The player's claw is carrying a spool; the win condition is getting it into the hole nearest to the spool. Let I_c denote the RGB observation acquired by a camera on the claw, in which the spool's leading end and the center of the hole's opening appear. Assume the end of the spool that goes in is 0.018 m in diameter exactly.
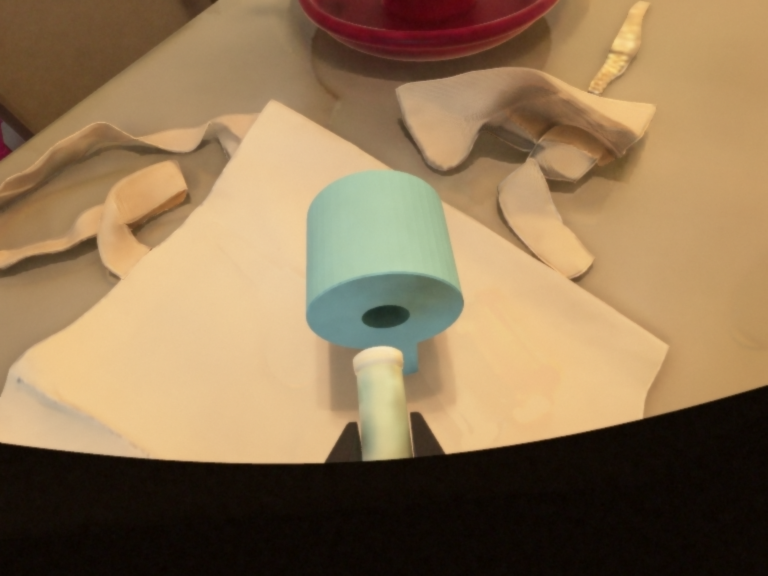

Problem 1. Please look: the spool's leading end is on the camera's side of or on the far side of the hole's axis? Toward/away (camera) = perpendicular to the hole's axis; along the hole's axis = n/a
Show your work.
Leading end at [377, 355], hole at [385, 317]
Gap along the axis ≈ 16.6 mm
Pushed straight in, it lands at [373, 315]
Its miss has a component of 2.6 px towards the camera
Scale that way ≈ 1.22 px/mm
Offset = 2.6 / 1.22 = 2.1 mm
=> camera's side
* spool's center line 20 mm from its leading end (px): [382, 410]
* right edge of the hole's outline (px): [410, 314]
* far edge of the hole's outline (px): [386, 328]
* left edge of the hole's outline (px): [361, 319]
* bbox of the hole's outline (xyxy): [361, 305, 409, 328]
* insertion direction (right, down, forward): [-0.09, -0.84, 0.53]
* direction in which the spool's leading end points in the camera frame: [-0.10, -0.84, 0.54]
